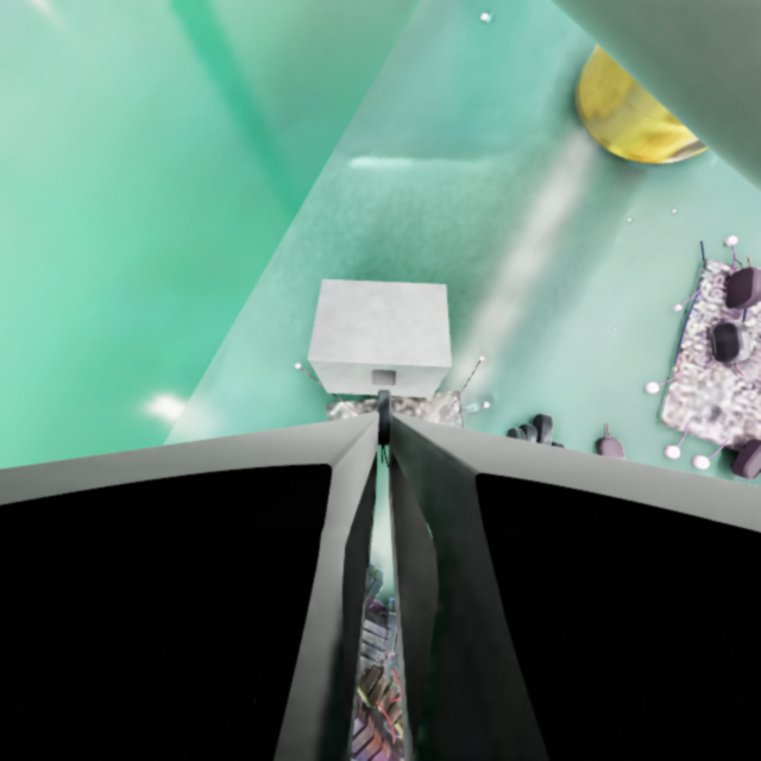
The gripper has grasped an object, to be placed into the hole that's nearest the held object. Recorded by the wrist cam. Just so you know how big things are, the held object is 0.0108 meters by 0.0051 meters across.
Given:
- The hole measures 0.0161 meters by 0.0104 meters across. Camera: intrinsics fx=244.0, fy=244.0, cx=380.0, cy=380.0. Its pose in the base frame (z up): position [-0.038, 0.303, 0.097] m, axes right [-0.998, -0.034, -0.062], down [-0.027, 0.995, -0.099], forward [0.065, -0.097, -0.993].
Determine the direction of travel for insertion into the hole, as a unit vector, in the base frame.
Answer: [0.00, -0.96, -0.30]
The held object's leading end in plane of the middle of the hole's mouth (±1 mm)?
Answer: No
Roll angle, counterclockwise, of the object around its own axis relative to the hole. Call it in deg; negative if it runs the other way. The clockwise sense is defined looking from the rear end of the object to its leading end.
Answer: +0.2
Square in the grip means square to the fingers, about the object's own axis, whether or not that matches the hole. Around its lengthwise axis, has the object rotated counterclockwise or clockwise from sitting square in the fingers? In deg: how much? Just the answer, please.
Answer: 0.3° counterclockwise
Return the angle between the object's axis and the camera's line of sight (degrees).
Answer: 50.1
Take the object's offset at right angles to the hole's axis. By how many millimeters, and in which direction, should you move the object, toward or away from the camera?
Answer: 1.9 mm away from the camera
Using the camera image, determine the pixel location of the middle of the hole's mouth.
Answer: [384, 378]
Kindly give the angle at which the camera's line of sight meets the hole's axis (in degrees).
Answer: 66.7
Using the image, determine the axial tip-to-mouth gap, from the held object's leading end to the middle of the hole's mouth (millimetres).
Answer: 7.3
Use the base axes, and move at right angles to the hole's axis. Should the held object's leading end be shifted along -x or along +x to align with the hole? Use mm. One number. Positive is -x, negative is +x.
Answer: -0.6
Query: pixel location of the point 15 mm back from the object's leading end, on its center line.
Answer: [383, 425]
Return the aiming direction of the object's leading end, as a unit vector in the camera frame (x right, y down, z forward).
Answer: [0.03, -0.73, 0.68]
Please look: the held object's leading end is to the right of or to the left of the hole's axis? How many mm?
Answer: 0.5 mm right
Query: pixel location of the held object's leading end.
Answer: [384, 393]
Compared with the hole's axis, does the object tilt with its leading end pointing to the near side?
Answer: No
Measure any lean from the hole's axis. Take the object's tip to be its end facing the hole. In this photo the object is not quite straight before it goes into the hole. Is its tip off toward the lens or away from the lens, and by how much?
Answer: Away from the lens, 20.2°
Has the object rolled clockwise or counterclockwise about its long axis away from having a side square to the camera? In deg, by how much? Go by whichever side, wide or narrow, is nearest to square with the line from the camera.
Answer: 0.9° clockwise
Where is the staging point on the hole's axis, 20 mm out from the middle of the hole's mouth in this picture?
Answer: [381, 426]
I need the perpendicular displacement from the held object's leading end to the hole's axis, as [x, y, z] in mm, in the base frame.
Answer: [0.6, 0.6, -1.8]
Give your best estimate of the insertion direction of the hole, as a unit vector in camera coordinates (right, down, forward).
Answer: [0.05, -0.92, 0.39]
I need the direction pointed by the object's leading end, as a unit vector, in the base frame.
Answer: [0.04, -0.80, -0.61]
